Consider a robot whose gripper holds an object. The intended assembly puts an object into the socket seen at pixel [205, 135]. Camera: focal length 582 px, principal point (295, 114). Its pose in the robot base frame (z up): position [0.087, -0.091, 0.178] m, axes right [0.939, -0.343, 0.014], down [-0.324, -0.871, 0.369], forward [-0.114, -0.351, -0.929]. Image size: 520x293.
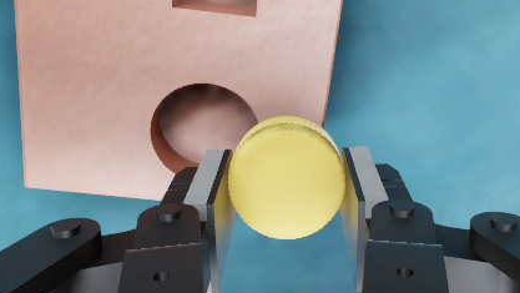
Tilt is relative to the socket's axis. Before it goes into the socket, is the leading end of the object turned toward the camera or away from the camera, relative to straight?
away
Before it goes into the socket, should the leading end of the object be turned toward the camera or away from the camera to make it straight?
toward
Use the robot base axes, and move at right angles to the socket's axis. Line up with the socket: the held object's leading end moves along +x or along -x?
-x
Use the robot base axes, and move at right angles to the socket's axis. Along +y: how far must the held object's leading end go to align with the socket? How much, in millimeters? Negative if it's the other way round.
15
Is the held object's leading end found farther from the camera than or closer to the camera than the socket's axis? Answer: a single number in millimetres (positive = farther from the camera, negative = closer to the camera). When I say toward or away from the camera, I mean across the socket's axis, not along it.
3
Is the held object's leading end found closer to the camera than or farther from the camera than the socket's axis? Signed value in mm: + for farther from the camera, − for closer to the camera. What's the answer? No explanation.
3
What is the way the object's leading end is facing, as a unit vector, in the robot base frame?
[-0.10, -0.28, -0.95]
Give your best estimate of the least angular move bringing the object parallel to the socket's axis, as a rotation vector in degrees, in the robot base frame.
[16, -6, 0]
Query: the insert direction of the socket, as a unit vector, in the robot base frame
[0.00, 0.00, -1.00]
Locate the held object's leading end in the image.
(287, 169)
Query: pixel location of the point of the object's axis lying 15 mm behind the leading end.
(286, 178)
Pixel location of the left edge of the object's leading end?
(233, 160)
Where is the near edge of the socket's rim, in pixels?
(211, 83)
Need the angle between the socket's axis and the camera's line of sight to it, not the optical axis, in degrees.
25
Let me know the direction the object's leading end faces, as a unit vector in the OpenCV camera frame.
[-0.01, -0.07, 1.00]
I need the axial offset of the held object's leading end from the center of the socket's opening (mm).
7
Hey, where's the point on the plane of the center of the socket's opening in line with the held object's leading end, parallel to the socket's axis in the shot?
(287, 158)
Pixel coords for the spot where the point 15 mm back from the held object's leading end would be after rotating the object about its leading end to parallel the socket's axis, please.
(287, 195)
